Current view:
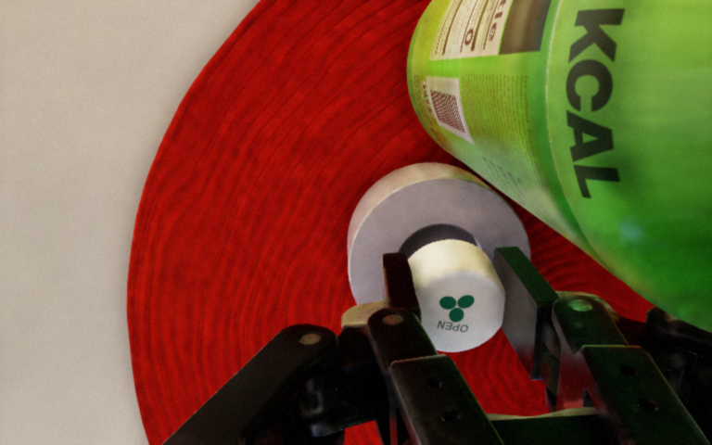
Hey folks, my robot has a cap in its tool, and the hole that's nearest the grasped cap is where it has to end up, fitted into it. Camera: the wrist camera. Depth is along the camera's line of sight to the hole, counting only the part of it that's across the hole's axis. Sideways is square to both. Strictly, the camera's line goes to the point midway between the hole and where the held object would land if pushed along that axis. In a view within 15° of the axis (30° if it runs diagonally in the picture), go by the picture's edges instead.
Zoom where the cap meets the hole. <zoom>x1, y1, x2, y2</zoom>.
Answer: <zoom>320, 170, 510, 360</zoom>
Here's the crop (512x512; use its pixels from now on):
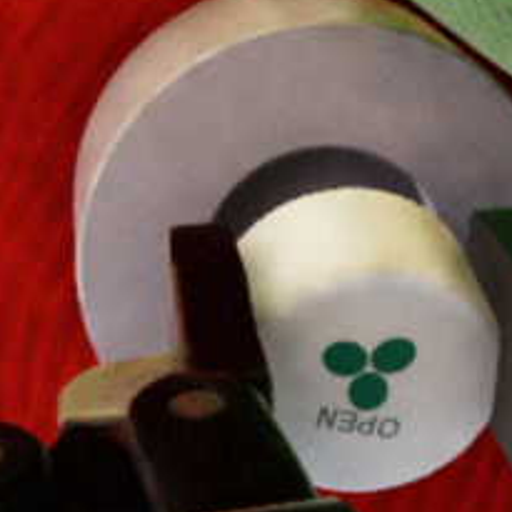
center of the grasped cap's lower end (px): (339, 298)
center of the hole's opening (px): (323, 263)
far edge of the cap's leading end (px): (388, 392)
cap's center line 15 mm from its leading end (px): (364, 372)
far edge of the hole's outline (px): (373, 364)
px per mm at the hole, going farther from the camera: 7.4
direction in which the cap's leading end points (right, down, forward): [-0.04, -0.44, 0.90]
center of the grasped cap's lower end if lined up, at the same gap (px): (348, 313)
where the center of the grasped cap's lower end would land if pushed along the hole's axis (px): (315, 249)
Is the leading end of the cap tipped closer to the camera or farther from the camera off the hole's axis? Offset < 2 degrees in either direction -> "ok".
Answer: closer
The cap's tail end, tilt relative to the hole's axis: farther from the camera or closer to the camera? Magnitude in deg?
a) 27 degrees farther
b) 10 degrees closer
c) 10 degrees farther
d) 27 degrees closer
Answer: c
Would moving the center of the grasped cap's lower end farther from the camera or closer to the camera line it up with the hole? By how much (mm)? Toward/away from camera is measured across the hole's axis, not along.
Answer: farther, 2.2 mm
